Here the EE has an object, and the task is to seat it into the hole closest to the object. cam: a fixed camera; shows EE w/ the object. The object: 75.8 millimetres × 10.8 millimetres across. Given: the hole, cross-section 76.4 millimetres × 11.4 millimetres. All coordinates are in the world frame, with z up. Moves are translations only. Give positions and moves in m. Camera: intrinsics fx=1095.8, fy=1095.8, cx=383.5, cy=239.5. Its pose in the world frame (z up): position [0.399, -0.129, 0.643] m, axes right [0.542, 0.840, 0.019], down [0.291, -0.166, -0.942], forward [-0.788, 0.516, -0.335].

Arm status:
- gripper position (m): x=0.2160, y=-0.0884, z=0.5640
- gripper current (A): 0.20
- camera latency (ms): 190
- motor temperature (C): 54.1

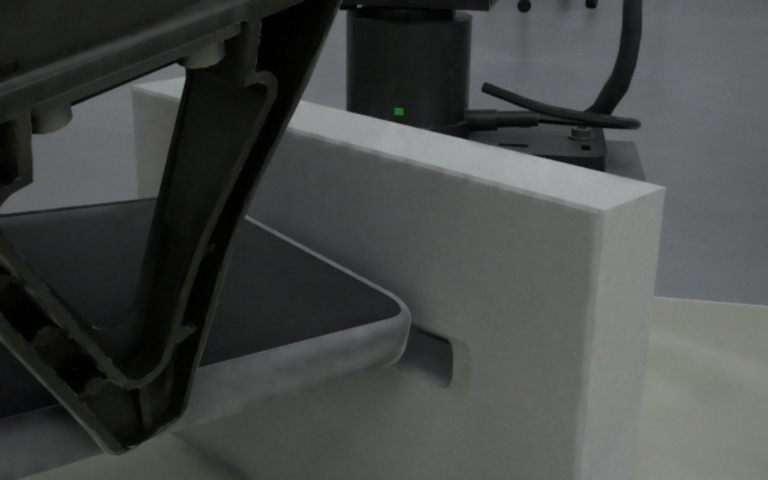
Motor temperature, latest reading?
54.1 C
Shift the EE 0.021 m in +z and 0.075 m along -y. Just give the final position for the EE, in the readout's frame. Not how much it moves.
x=0.2160, y=-0.1634, z=0.5850
